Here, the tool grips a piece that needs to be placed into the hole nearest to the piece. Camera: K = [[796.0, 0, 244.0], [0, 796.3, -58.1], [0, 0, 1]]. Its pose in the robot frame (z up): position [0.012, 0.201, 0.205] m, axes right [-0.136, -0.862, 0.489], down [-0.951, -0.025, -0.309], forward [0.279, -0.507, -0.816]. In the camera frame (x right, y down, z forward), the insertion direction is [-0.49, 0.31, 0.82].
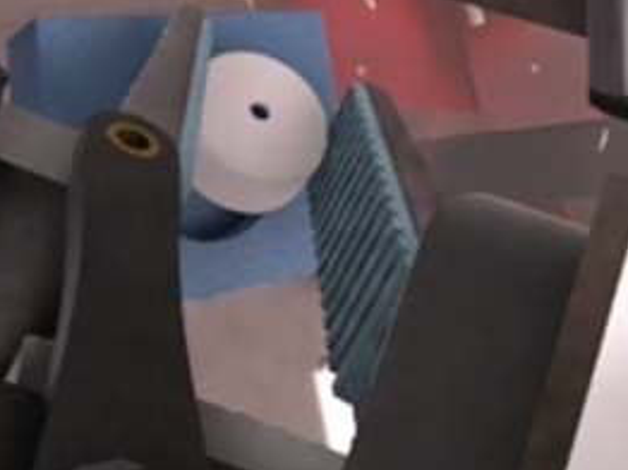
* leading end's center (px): [239, 141]
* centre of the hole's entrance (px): [210, 152]
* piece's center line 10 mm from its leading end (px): [257, 114]
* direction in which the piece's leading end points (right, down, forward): [-0.36, 0.69, 0.63]
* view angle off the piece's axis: 38°
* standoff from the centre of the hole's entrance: 6.6 mm
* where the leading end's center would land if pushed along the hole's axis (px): [224, 145]
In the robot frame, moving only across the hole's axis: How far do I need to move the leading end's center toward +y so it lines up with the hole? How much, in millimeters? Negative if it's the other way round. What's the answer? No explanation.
+3.4
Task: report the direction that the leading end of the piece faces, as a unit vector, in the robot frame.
[-0.43, -0.03, -0.90]
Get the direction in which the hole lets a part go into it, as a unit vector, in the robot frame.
[0.00, 0.00, -1.00]
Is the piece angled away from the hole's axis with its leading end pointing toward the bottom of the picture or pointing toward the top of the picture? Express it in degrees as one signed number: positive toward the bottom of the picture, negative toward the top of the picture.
+25
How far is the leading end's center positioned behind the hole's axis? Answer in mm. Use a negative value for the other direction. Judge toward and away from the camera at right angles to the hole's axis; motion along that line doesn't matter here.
+3.5
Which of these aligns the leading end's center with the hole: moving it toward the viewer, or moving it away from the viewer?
toward
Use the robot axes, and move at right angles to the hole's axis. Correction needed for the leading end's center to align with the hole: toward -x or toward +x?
-x
